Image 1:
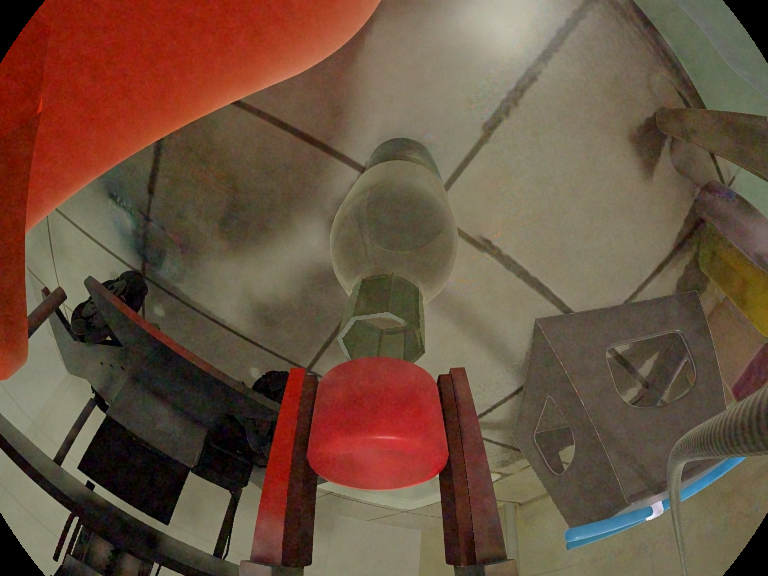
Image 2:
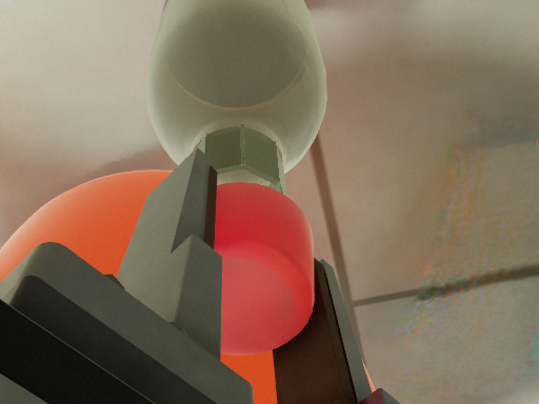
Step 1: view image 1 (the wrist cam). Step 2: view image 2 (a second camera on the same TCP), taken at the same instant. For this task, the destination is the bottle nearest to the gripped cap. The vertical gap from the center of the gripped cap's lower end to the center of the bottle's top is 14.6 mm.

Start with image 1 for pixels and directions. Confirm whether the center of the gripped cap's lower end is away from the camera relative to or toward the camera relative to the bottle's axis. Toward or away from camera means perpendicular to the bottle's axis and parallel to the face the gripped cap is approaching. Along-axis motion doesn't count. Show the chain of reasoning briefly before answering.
Image 1: leading end at (377, 392), bottle at (381, 345)
Image 2: leading end at (244, 237), bottle at (236, 208)
Let g be the gap along the axis, d the offset away from image 1's camera, and s the offset to the right in image 1
s ≈ 0.6 mm
In image 1 it looks 12.4 mm out along the axis: 0.72 g + 0.69 d = 12.4
In image 2 it looks 6.6 mm out along the axis: 0.58 g - 0.54 d - 0.61 s = 6.6
Solving: g = 14.6 mm, d = 2.8 mm
Final answer: Away

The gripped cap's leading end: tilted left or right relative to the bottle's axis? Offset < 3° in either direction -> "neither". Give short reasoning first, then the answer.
Leading end at (377, 392)
20 mm back along its center line: (377, 460)
If it were straight, that would be at (368, 461)
The difference has a component of 8.8 px right
At about 4.48 px/mm, that's 8.8 / 4.48 = 2.0 mm
Its tail end leans asin(2.0 / 20) = 6° that way, so its leading end points left
Final answer: Left

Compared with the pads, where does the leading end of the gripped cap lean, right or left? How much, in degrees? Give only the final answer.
0°

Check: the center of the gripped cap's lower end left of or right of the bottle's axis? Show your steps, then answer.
Leading end at (377, 392), bottle at (381, 345)
Gap along the axis ≈ 14.6 mm
Pushed straight on, it lands at (382, 352)
Its miss has a component of 2.1 px right
Scale that way ≈ 3.41 px/mm
Offset = 2.1 / 3.41 = 0.6 mm
Final answer: Right

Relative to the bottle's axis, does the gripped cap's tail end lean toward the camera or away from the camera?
Toward

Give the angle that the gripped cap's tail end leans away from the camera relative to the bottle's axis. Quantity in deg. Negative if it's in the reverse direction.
-2
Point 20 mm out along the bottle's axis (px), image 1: (373, 403)
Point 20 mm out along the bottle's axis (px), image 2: (236, 260)
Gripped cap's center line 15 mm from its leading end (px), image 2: (237, 279)
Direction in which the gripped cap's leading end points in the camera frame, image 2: [0.05, -0.53, 0.85]
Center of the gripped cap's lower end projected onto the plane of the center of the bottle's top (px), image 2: (243, 200)

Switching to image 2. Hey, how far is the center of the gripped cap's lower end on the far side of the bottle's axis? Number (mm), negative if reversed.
-2.3

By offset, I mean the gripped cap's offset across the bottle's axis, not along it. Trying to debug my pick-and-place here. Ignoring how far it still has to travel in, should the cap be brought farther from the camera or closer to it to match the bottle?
Farther

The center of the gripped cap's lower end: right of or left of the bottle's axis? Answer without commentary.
Right

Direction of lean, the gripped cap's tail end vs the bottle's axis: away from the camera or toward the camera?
Toward

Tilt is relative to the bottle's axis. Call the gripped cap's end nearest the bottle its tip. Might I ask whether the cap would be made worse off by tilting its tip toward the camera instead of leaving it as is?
No
